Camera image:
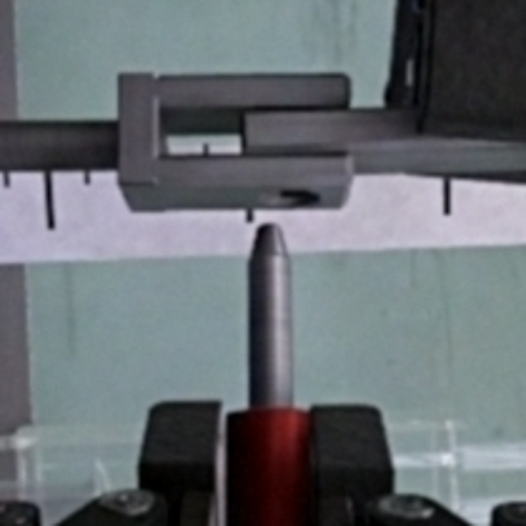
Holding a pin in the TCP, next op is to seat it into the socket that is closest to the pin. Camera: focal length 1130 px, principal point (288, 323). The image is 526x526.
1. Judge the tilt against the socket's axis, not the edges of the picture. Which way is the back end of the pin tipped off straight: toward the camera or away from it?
The back end is tipped toward the camera.
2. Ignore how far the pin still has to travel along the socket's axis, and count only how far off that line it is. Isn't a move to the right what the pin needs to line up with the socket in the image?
Yes
